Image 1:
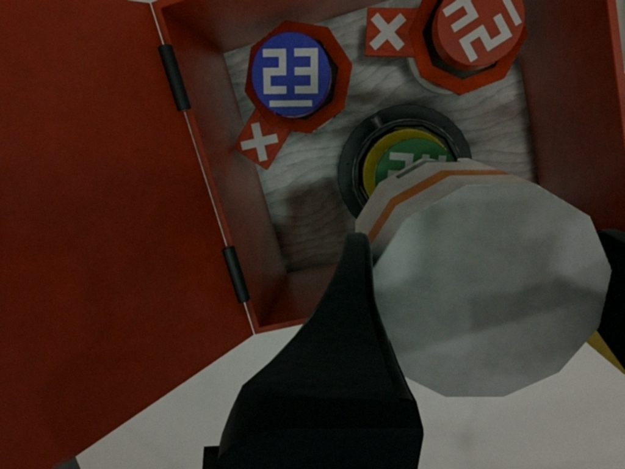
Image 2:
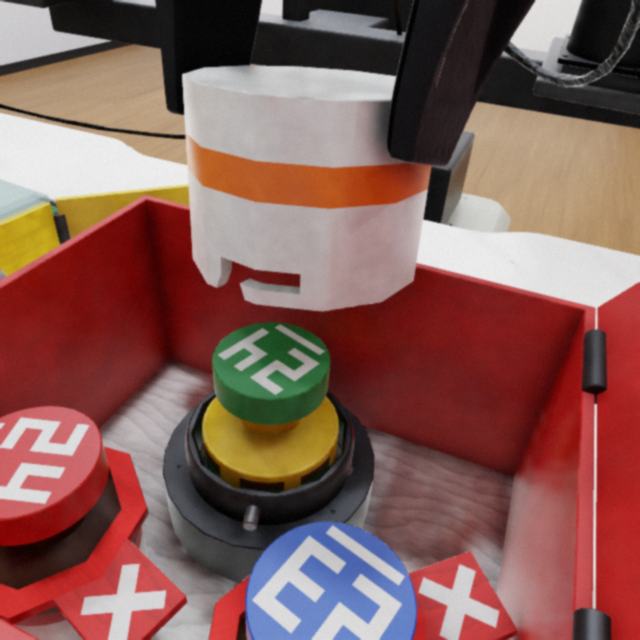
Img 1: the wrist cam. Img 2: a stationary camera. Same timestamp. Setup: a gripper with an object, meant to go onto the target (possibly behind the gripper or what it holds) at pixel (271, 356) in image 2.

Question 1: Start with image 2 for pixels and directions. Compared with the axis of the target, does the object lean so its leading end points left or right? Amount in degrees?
0°
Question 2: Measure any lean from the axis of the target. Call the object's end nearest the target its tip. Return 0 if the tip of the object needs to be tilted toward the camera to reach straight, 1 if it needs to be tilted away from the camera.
1
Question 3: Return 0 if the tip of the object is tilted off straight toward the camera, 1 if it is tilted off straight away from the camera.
0
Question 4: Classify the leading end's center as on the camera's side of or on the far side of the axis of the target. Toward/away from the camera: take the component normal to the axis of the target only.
Far side
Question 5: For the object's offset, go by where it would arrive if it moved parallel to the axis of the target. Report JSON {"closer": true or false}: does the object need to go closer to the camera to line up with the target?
{"closer": true}
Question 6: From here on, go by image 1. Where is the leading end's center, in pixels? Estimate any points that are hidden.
(437, 241)
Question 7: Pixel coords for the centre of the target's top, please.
(415, 178)
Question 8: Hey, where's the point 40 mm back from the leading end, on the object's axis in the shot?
(475, 287)
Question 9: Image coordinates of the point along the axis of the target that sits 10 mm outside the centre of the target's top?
(419, 180)
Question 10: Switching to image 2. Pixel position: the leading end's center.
(305, 259)
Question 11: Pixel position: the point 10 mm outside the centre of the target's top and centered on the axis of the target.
(272, 328)
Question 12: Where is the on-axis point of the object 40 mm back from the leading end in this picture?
(312, 114)
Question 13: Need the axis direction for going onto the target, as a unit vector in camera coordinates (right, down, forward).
[-0.06, 0.80, 0.59]
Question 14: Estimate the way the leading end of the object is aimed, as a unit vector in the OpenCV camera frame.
[-0.06, 0.87, 0.49]
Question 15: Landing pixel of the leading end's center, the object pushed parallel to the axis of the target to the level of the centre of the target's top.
(302, 313)
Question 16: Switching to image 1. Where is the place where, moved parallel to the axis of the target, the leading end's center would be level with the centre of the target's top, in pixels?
(428, 230)
